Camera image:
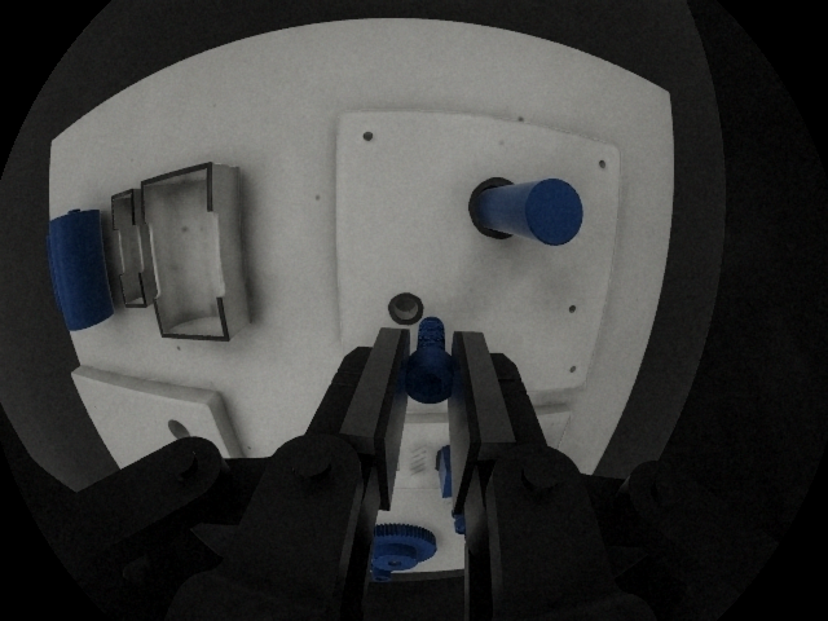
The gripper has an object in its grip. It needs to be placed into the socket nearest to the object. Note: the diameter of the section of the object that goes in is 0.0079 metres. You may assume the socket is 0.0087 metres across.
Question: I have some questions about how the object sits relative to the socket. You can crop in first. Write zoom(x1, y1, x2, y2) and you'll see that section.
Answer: zoom(360, 270, 490, 400)
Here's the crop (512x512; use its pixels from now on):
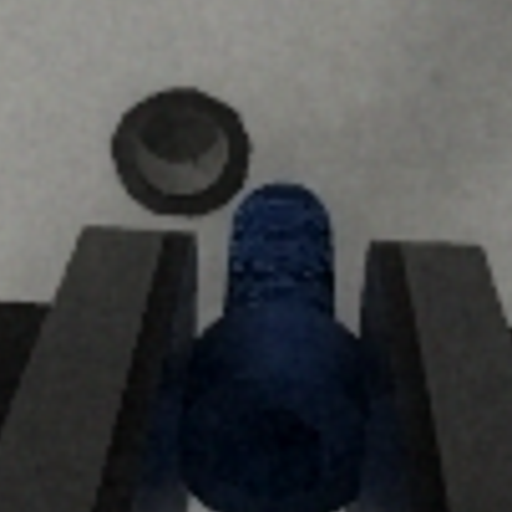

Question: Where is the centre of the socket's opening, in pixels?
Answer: [181, 154]

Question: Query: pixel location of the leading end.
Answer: [282, 226]

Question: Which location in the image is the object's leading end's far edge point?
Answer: [288, 269]

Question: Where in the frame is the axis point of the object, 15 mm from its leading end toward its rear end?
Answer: [278, 335]

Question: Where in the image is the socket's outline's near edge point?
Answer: [173, 108]

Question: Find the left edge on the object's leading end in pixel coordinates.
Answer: [232, 232]

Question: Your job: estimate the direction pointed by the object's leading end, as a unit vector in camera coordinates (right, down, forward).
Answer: [0.07, -0.44, 0.90]

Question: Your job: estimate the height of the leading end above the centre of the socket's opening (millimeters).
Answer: 16.9 mm

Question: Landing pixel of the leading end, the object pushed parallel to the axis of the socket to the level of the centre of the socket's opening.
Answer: [263, 156]

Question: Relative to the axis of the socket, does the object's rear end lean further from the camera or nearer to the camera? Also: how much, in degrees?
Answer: Further, 6°

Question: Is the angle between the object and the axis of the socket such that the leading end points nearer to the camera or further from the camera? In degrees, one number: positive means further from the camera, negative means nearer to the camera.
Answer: -6

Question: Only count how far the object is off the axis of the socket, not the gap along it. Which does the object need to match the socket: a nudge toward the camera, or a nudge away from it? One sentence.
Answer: It needs a nudge toward the camera.

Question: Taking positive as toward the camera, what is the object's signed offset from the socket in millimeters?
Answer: -1.5 mm

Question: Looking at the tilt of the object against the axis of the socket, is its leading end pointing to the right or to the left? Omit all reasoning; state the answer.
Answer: Right

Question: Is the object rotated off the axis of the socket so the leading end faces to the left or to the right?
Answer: Right
